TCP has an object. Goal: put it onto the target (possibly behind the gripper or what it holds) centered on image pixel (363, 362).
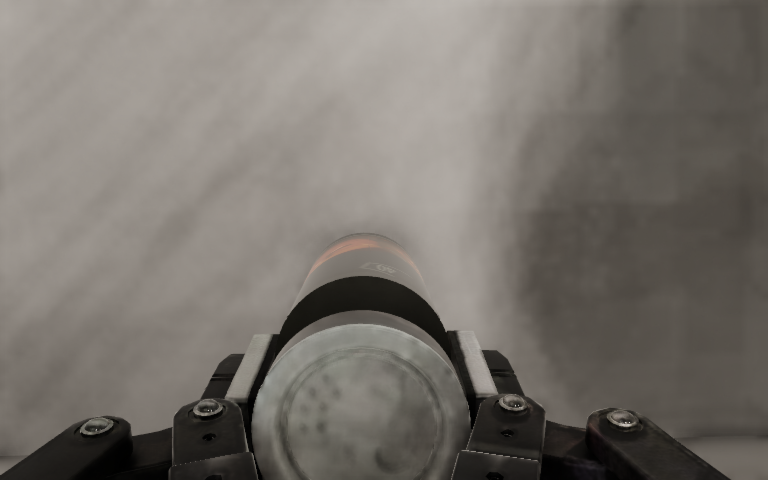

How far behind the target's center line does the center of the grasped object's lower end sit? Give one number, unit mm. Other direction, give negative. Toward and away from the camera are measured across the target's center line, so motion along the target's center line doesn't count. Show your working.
Leading end at [362, 407], target at [363, 362]
Gap along the axis ≈ 18.5 mm
Pushed straight on, it lands at [363, 376]
Its miss has a component of 14.5 px away from the viewer
Scale that way ≈ 4.22 px/mm
Offset = 14.5 / 4.22 = 3.4 mm
Answer: 3.4
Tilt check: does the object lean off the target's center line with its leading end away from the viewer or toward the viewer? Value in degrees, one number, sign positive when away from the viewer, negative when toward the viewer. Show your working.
Leading end at [362, 407]
10 mm back along its center line: [361, 427]
If it were straight, that would be at [362, 428]
The difference has a component of 1.0 px toward the viewer
At about 5.09 px/mm, that's 1.0 / 5.09 = 0.2 mm
Its rear end leans asin(0.2 / 10) = 1° that way, so its leading end points away from the viewer
Answer: 1
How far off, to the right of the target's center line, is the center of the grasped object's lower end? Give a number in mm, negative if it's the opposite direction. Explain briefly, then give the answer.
Leading end at [362, 407], target at [363, 362]
Gap along the axis ≈ 18.5 mm
Pushed straight on, it lands at [363, 376]
Its miss has a component of 0.7 px to the right
Scale that way ≈ 4.38 px/mm
Offset = 0.7 / 4.38 = 0.2 mm
Answer: 0.2
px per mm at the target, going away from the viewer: 4.2
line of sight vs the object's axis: 21 degrees
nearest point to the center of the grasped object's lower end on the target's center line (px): [362, 391]
